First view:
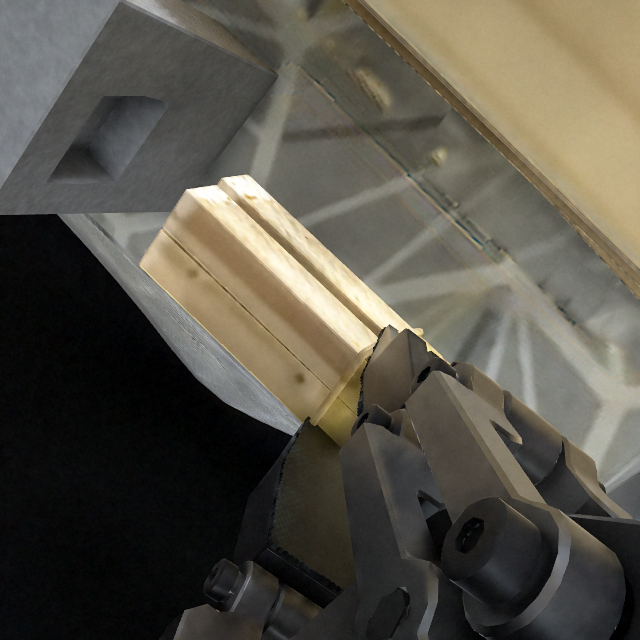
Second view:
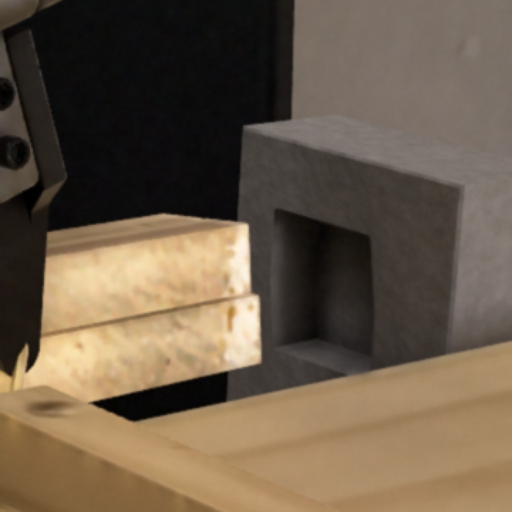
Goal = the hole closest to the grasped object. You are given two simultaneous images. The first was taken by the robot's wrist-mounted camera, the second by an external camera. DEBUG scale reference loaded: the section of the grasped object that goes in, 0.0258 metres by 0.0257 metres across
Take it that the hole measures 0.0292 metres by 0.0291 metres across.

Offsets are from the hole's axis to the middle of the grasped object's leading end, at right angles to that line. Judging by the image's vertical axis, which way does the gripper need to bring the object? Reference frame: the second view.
Down

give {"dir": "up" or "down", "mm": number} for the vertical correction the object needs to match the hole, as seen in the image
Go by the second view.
{"dir": "down", "mm": 5.4}

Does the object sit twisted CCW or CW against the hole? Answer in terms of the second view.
It sits twisted 8° CCW.

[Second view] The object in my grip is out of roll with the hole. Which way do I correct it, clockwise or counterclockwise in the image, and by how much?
Clockwise, by 8°.

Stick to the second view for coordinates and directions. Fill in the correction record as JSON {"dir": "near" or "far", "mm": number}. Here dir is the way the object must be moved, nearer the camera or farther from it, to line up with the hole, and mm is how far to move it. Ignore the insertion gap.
{"dir": "far", "mm": 5.1}

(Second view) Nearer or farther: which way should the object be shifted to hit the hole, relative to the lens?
Farther

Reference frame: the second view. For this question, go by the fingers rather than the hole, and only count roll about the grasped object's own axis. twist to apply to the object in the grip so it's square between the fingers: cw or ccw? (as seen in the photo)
cw

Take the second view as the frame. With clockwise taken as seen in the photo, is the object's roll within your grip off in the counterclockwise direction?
Yes
